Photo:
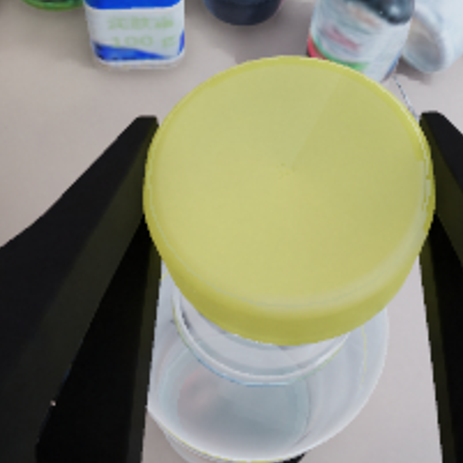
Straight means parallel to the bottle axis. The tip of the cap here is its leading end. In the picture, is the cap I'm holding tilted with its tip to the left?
No
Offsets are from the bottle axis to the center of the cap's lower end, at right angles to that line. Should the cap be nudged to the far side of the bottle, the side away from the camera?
Yes
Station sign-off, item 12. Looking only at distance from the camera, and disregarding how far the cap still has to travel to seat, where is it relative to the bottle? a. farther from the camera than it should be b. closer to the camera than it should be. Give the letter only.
b
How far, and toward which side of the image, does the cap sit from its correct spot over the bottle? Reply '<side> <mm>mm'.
right 0.9mm
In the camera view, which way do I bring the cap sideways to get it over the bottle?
To the left
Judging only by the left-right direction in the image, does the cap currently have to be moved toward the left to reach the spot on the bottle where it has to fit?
Yes
